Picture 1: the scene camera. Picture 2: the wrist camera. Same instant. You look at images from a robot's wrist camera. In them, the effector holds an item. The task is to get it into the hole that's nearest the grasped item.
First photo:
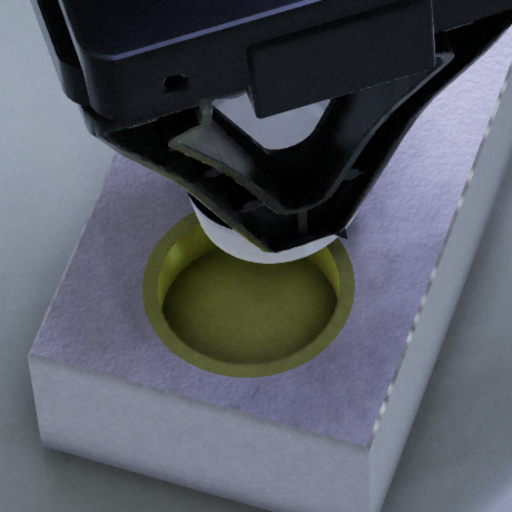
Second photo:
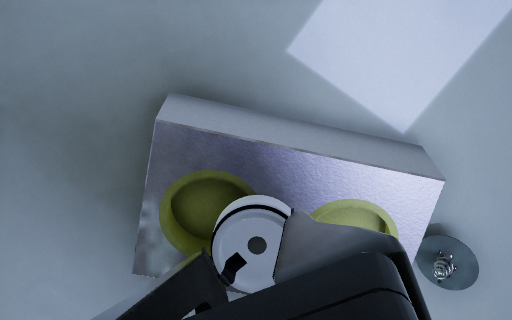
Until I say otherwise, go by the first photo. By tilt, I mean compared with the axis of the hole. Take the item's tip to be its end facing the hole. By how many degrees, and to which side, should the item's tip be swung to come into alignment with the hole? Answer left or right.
11 degrees, left
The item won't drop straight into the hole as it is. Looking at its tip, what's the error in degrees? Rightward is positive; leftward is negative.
+11°
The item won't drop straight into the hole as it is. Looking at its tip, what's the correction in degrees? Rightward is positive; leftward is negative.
-11°
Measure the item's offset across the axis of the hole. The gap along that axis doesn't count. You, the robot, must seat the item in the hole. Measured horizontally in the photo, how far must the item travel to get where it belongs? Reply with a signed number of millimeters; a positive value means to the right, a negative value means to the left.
-5.8 mm
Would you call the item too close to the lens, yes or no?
No
